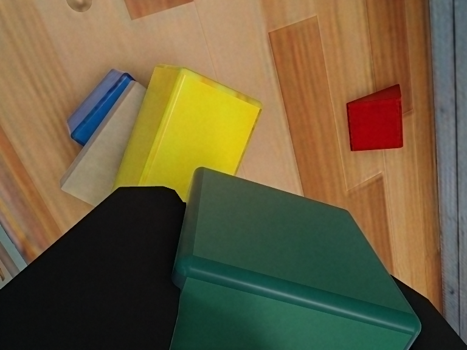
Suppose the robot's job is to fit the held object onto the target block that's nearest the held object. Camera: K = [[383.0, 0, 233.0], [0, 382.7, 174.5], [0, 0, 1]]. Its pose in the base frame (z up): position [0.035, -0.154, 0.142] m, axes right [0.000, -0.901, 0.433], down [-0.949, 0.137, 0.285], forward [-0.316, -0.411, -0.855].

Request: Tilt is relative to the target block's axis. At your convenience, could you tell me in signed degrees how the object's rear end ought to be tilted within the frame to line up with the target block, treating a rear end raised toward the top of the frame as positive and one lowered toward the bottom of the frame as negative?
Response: +3.4°
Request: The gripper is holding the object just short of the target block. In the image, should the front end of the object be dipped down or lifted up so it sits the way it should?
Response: down
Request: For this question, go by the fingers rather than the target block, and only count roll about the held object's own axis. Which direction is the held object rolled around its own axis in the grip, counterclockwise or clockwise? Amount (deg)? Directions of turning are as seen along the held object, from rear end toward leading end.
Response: 2.9° counterclockwise
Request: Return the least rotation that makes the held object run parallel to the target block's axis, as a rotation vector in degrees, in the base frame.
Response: [24, 4, 0]
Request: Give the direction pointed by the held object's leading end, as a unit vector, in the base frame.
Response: [0.06, -0.41, -0.91]
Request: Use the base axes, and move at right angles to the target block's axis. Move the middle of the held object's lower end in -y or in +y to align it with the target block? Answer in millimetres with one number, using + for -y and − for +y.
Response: 3.0
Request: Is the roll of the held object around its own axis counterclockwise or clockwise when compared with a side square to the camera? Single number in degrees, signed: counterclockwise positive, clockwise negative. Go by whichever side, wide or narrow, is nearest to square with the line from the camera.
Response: -24.4
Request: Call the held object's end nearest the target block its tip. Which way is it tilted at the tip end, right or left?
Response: right
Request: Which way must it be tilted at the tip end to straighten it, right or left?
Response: left
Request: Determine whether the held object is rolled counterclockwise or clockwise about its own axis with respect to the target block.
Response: counterclockwise
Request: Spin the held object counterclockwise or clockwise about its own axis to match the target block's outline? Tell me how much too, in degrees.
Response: 6.3° clockwise
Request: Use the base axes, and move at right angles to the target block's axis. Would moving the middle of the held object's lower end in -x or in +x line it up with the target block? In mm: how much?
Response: 0.4 mm -x
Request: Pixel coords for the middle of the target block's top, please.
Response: [189, 184]
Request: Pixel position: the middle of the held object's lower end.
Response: [249, 251]
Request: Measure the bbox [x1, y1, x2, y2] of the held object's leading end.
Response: [155, 161, 351, 325]
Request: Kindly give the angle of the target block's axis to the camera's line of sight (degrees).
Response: 26.9
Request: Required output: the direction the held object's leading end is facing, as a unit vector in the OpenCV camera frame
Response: [-0.02, -0.37, 0.93]
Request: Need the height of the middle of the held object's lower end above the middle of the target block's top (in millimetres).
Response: 42.6
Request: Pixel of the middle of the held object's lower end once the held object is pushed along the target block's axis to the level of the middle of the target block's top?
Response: [180, 184]
